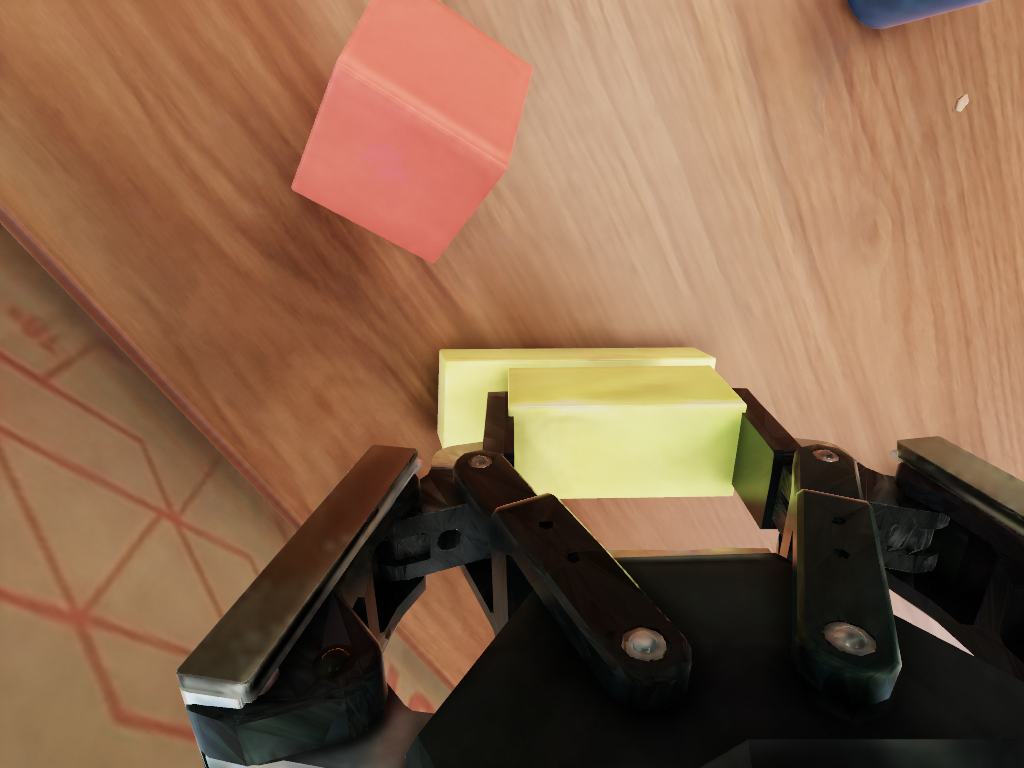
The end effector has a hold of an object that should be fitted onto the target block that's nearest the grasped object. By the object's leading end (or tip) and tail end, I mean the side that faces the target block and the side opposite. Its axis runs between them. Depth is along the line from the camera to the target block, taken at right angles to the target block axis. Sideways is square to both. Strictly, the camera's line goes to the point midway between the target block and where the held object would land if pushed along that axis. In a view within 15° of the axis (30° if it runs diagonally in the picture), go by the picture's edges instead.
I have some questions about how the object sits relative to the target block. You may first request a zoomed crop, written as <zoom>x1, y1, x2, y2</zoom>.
<zoom>240, 120, 860, 740</zoom>
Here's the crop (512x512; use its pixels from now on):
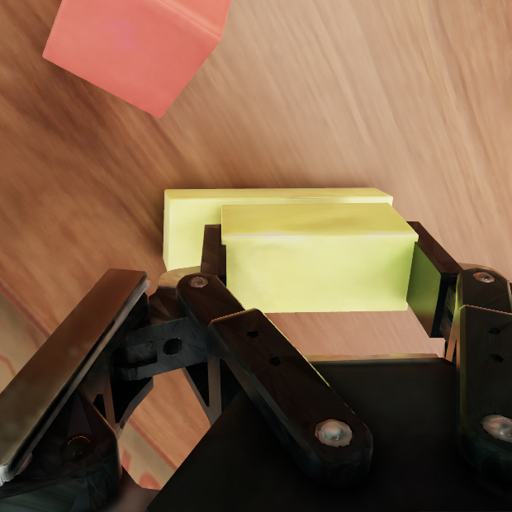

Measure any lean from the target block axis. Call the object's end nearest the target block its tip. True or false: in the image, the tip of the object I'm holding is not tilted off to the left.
True

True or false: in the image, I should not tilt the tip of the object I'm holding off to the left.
False

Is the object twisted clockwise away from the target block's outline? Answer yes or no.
No

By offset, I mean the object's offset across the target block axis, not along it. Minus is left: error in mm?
4.0 mm

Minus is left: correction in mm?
-4.0 mm

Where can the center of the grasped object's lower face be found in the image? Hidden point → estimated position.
[303, 237]

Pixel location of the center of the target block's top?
[284, 234]

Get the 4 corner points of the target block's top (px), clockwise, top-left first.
[169, 198], [394, 196], [381, 263], [167, 274]

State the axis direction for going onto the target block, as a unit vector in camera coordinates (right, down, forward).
[-0.24, -0.34, 0.91]

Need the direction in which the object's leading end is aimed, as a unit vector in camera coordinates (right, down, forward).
[0.00, -0.39, 0.92]

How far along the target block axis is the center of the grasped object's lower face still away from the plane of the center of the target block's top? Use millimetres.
8.6 mm

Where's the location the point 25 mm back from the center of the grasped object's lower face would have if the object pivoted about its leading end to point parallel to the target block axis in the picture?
[333, 266]

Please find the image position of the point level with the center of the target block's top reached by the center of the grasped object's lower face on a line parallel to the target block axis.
[294, 229]
